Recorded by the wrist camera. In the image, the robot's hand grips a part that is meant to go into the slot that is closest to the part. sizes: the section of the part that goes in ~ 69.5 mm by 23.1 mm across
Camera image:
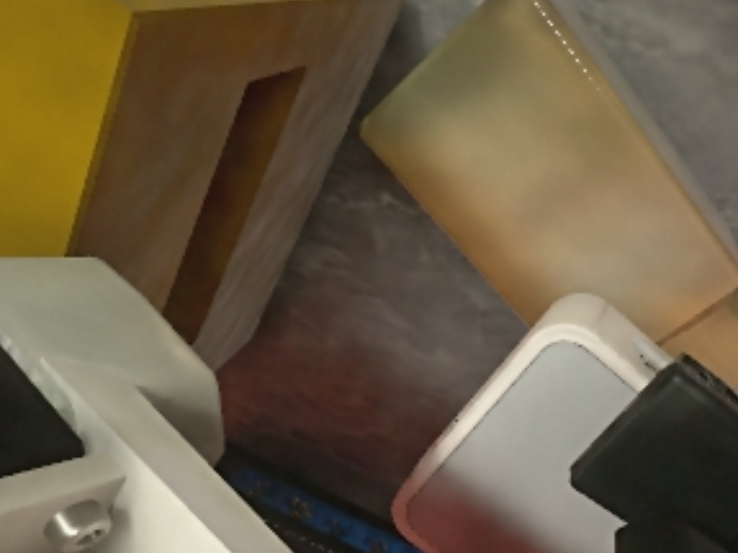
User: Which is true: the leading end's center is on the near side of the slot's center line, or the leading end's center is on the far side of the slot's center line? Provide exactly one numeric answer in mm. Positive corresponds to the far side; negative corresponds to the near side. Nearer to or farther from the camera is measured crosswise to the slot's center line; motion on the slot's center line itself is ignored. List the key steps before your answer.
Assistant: Leading end at [473, 399], slot at [217, 234]
Gap along the axis ≈ 61.4 mm
Pushed straight in, it lands at [216, 248]
Its miss has a component of 6.4 px to the far side
Scale that way ≈ 1.5 px/mm
Offset = 6.4 / 1.5 = 4.3 mm
So: 4.3
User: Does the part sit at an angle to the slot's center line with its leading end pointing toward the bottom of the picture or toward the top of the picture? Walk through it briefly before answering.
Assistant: Leading end at [473, 399]
20 mm back along its center line: [542, 454]
If it were straight, that would be at [548, 444]
The difference has a component of 12.3 px toward the bottom of the picture
At about 4.34 px/mm, that's 12.3 / 4.34 = 2.8 mm
Its back end leans asin(2.8 / 20) = 8° that way, so its leading end points toward the top of the picture
So: Up
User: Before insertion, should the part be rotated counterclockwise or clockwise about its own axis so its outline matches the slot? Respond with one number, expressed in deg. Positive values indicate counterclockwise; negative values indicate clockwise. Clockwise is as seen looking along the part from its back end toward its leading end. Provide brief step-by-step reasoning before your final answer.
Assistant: Across its leading end, its midline runs from [402, 482] to [556, 303]
Matched to the slot, that would run from [404, 481] to [555, 304]
So it's rolled about 2° clockwise
So: 2
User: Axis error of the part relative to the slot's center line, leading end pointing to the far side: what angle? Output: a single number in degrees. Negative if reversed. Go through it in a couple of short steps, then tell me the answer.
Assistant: If it were straight, the part would be seen about 95° from end-on
It's seen about 93° from end-on
Its back end leans 95 - 93 = 2° to the near side, so its leading end points to the far side
So: 2
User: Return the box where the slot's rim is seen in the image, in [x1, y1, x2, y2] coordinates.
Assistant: [132, 64, 309, 392]
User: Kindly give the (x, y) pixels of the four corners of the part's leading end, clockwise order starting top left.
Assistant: [565, 289], [546, 320], [385, 507], [418, 461]
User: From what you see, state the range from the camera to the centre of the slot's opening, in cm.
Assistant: 17.2 cm
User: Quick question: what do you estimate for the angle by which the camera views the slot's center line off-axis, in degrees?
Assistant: 74
